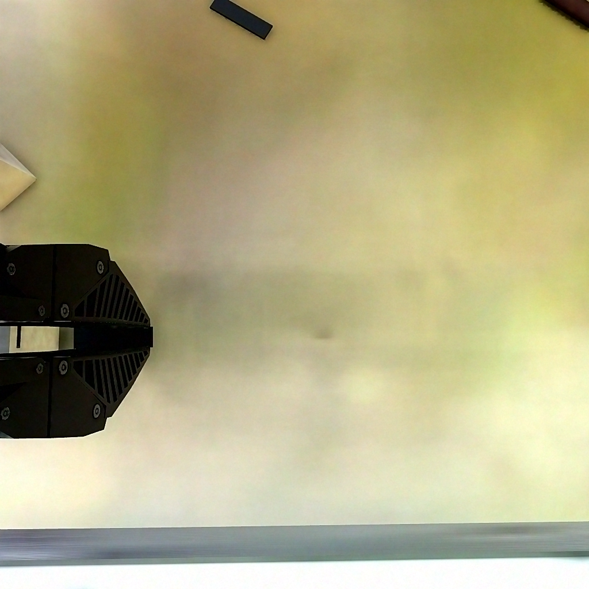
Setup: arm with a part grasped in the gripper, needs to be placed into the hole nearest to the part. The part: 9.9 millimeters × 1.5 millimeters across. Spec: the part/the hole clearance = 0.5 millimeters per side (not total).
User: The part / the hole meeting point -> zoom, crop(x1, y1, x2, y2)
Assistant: crop(0, 280, 190, 470)
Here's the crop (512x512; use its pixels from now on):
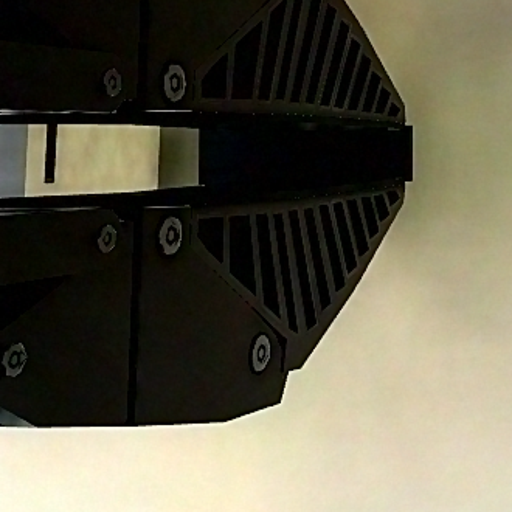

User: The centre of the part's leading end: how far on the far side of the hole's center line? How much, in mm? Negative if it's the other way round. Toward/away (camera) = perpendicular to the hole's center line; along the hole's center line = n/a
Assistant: 3.8

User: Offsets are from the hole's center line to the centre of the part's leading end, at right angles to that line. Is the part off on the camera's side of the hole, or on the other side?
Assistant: the other side

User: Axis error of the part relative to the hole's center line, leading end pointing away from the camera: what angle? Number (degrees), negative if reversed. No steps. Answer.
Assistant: 3

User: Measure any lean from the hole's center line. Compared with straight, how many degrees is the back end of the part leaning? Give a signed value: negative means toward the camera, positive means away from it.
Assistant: -3°

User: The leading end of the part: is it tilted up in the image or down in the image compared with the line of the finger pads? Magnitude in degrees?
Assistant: 0°

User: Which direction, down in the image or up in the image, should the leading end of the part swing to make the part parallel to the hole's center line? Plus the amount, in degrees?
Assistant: Up, 1°

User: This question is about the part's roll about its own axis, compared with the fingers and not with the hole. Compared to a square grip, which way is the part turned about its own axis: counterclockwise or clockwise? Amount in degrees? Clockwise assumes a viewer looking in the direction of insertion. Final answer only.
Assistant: Counterclockwise, 2°

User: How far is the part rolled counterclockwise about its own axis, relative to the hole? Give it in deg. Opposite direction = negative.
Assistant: 1

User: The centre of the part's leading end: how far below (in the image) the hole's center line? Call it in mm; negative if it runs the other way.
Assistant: 1.8

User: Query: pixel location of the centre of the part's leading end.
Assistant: (200, 156)

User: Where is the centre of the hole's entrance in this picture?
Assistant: (51, 146)

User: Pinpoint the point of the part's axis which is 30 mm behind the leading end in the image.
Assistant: (367, 154)

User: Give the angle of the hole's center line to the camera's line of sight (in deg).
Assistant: 59°

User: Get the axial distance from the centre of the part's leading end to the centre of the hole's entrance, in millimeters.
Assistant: 23.9 mm

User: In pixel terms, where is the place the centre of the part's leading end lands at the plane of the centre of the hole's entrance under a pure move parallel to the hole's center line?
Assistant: (63, 157)

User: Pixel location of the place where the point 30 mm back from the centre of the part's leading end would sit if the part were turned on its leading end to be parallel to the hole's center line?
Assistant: (370, 156)
